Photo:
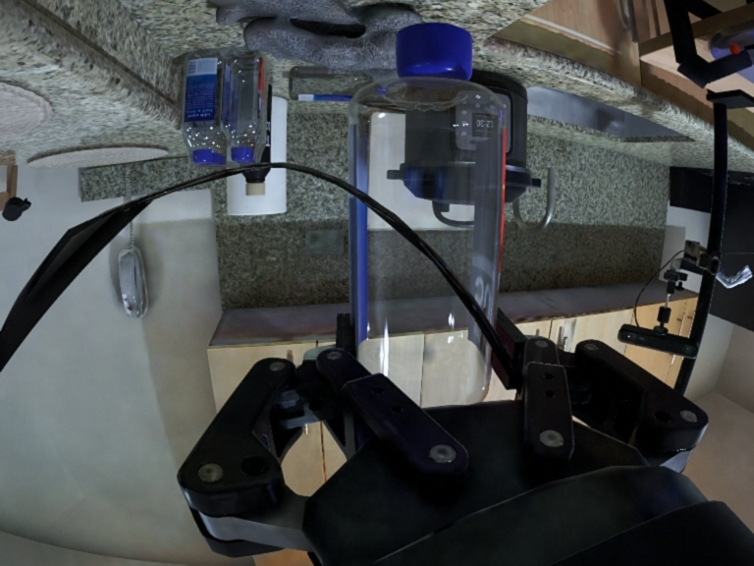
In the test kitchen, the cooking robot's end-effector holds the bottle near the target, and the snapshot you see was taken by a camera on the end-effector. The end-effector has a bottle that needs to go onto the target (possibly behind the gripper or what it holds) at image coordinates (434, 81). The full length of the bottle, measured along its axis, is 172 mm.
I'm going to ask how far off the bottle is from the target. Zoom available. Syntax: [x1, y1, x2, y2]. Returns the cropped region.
[320, 0, 640, 320]
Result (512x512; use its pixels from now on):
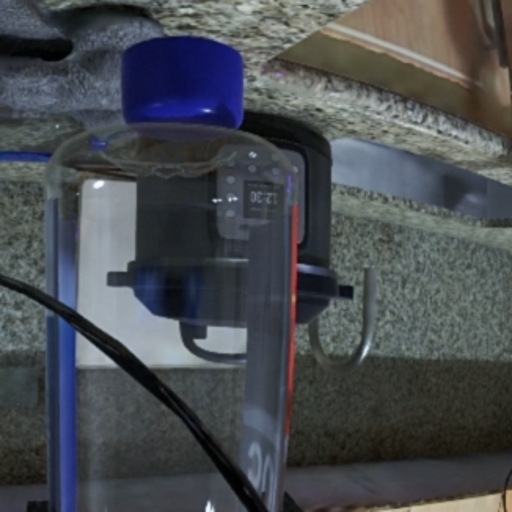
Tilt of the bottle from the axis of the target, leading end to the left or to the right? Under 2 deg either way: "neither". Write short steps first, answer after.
Leading end at (167, 146)
50 mm back along its center line: (167, 333)
If it were straight, that would be at (164, 333)
The difference has a component of 2.7 px to the right
At about 3.83 px/mm, that's 2.7 / 3.83 = 0.7 mm
Its back end leans asin(0.7 / 50) = 1° that way, so its leading end points to the left
So: neither
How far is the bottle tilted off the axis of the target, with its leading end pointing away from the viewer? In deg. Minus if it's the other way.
0
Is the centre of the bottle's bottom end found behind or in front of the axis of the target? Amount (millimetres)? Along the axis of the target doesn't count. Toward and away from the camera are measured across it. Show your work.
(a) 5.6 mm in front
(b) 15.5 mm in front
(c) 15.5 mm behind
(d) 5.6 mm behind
Leading end at (167, 146), target at (182, 130)
Gap along the axis ≈ 3.0 mm
Pushed straight on, it lands at (167, 135)
Its miss has a component of 5.8 px away from the viewer
Scale that way ≈ 1.03 px/mm
Offset = 5.8 / 1.03 = 5.6 mm
So: d
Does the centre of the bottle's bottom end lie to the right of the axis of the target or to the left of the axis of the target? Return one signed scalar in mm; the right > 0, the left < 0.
-3.9
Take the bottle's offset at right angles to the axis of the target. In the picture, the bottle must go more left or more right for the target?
More right
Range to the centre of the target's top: 15.9 cm
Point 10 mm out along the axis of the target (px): (182, 167)
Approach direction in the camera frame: [0.01, -0.97, -0.25]
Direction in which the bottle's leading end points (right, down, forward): [0.00, -0.97, -0.25]
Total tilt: 1 deg
